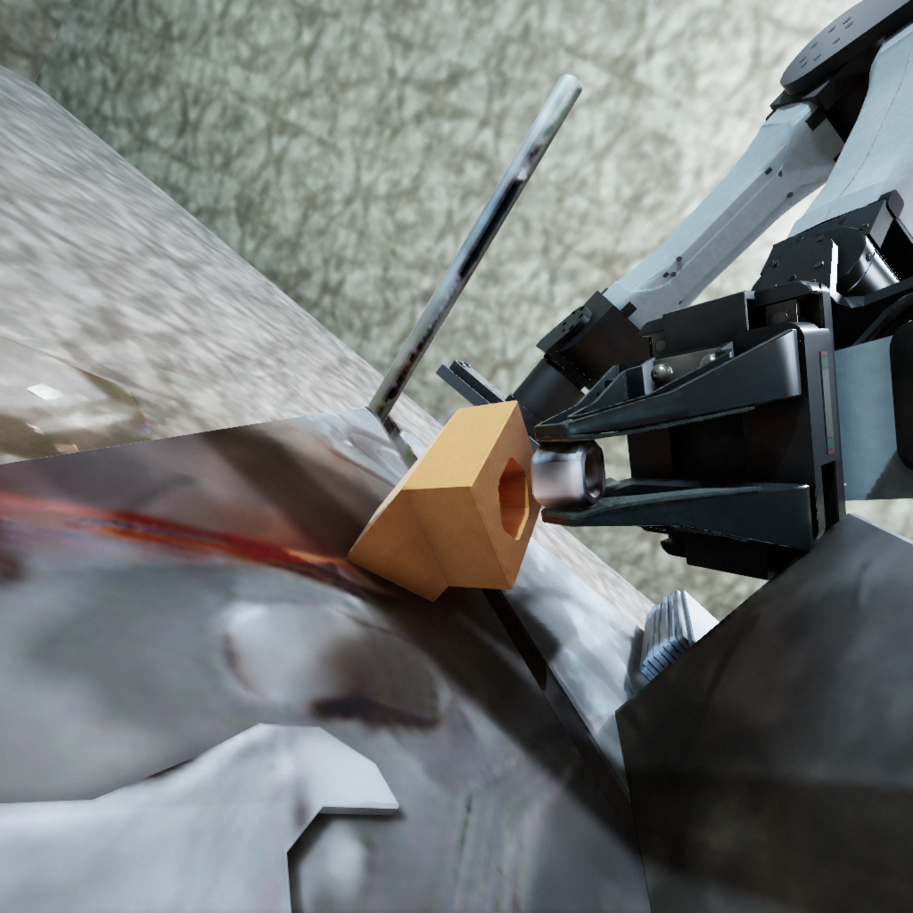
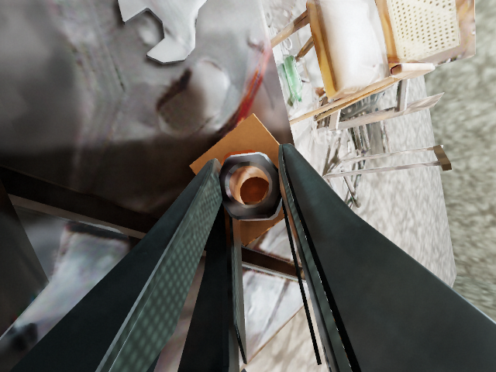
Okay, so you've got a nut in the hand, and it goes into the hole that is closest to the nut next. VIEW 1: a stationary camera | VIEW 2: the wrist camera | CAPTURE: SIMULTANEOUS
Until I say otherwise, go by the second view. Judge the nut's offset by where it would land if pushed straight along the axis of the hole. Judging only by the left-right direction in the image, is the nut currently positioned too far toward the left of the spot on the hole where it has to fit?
No
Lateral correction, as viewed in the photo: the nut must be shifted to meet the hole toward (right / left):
Left
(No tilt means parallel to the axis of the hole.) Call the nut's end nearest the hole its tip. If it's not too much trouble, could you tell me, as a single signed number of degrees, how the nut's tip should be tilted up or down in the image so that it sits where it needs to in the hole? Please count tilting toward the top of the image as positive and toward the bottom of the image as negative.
+7.2°
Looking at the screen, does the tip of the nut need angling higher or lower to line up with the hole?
Higher
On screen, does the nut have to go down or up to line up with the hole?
Up
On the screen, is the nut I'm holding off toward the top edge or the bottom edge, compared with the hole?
bottom
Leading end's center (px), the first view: [545, 474]
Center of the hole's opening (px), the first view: [514, 498]
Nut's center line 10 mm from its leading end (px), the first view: [575, 472]
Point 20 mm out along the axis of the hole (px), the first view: [580, 495]
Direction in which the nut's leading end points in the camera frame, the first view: [-0.80, 0.07, 0.59]
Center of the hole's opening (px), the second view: [243, 175]
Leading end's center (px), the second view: [256, 193]
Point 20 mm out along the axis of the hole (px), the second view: [229, 166]
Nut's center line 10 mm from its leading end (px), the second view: [251, 187]
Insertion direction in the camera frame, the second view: [0.20, 0.09, 0.98]
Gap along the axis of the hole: 7.3 mm
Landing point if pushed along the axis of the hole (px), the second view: [259, 194]
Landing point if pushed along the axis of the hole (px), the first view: [523, 475]
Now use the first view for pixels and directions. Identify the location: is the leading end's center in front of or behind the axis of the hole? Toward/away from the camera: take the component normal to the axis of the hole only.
Behind
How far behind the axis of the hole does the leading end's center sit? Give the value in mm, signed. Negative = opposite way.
+8.0
